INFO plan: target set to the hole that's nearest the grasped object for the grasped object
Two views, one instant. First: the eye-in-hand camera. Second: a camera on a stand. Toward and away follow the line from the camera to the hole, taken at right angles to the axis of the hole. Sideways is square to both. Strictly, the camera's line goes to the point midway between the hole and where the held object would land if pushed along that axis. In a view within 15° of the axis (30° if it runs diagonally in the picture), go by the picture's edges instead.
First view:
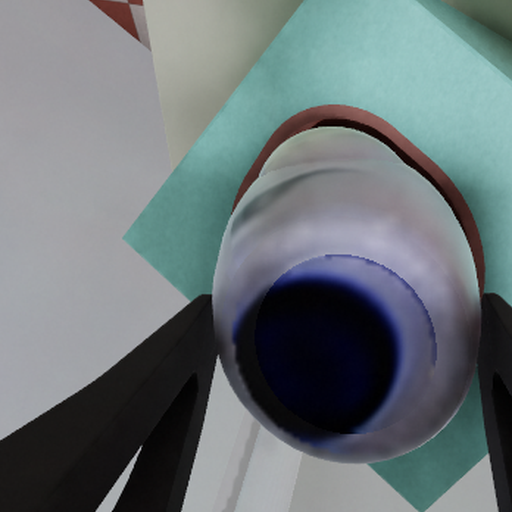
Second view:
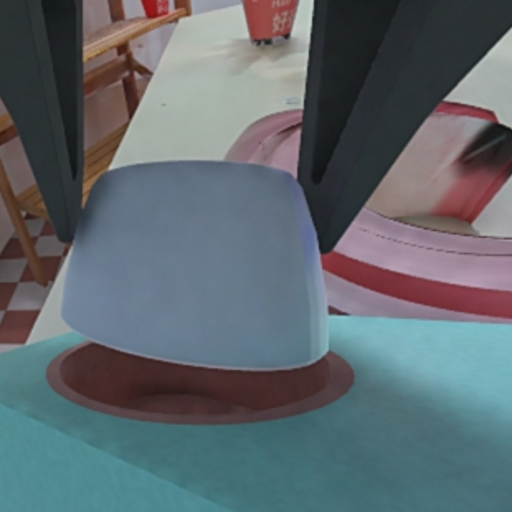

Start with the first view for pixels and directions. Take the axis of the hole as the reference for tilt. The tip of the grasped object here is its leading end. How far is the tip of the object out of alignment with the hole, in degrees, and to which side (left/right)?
9 degrees, left

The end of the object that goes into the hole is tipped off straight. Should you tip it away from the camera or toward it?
toward

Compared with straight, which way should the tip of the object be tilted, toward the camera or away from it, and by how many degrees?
Toward the camera, 5°
